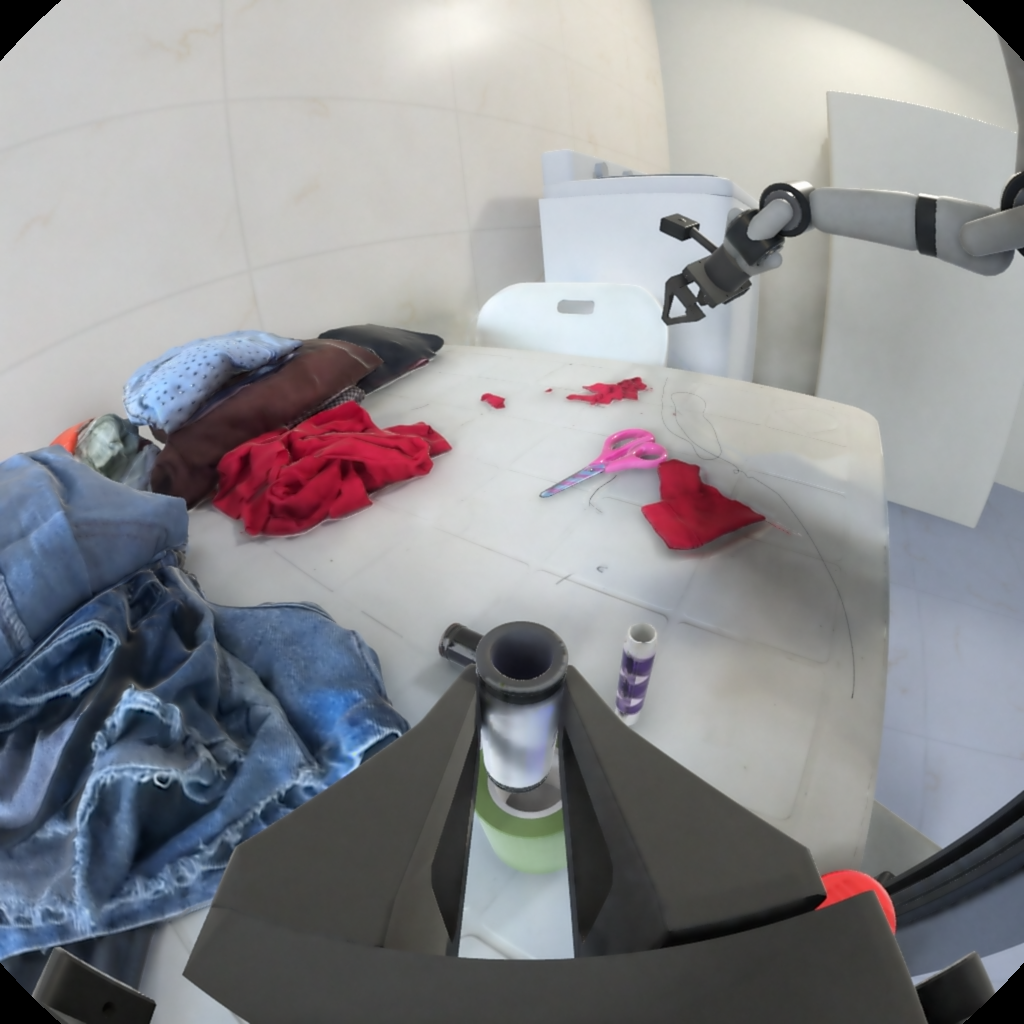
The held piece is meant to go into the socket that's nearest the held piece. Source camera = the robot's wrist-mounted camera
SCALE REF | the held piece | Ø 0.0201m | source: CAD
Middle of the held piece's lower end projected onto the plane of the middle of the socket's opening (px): (518, 768)
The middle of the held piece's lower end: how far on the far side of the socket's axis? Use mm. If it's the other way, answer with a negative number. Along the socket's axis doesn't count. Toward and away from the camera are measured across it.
4.5
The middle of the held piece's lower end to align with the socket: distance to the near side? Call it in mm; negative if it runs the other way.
4.5
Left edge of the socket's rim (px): (494, 784)
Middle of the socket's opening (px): (531, 778)
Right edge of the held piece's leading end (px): (550, 761)
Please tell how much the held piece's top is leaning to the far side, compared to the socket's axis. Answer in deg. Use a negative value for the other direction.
-2
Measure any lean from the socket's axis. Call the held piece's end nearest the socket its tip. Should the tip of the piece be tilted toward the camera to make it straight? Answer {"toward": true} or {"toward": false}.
{"toward": true}
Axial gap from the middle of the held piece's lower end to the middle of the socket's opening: 2.0 mm
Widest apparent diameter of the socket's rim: 75 px
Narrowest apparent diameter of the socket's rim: 65 px
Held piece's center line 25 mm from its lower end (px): (519, 726)
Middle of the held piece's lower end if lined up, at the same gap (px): (531, 776)
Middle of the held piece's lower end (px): (518, 765)
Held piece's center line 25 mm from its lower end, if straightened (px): (510, 725)
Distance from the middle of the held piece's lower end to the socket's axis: 5.6 mm
